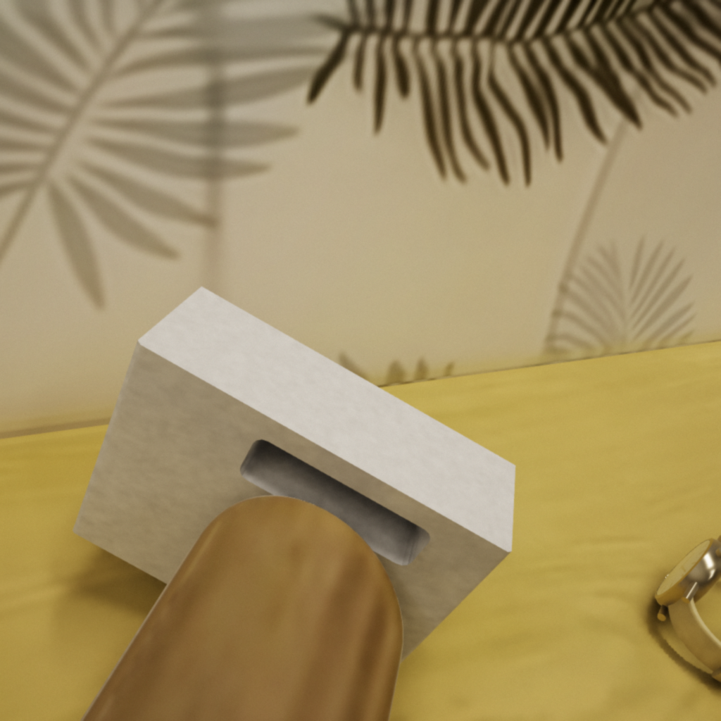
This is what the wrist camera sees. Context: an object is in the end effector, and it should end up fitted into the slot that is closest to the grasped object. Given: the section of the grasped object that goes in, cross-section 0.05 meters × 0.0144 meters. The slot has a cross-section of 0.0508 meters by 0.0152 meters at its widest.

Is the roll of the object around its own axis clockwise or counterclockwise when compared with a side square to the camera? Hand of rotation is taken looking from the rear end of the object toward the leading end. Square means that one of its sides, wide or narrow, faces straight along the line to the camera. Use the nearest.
Clockwise

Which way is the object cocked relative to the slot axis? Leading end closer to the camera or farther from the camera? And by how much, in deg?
Farther, 2 degrees

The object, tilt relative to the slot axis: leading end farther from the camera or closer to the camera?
Farther

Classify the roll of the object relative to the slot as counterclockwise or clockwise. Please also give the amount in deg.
Clockwise, 6 degrees

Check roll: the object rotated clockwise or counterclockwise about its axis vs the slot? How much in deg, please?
Clockwise, 6 degrees

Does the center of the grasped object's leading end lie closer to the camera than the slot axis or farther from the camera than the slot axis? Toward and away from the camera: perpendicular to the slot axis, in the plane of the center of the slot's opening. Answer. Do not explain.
Farther

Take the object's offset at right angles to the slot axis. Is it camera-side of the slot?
No.
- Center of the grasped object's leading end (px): (324, 528)
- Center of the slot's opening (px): (333, 504)
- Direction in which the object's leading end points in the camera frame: [0.22, -0.45, 0.86]

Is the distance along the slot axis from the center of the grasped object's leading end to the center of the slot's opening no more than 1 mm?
No
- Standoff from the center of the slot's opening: 6.9 mm
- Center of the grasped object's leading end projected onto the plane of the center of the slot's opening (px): (331, 509)
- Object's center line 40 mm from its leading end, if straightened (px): (265, 672)
